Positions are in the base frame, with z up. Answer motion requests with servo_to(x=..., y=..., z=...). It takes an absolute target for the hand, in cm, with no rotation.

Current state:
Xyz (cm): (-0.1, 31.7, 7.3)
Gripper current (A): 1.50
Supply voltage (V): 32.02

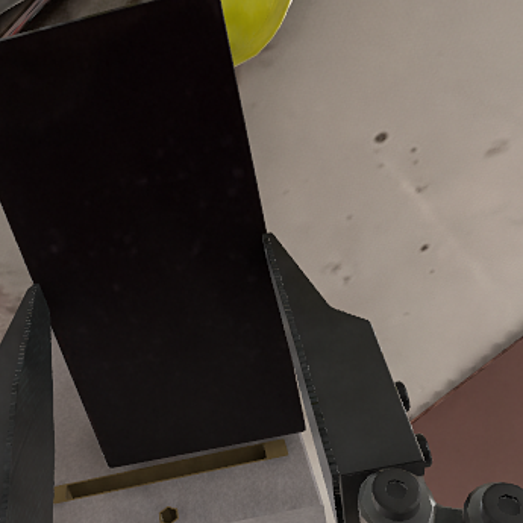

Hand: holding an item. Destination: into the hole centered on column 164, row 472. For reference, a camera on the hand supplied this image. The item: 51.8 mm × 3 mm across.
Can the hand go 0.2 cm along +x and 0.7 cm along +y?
servo_to(x=0.1, y=32.4, z=7.3)
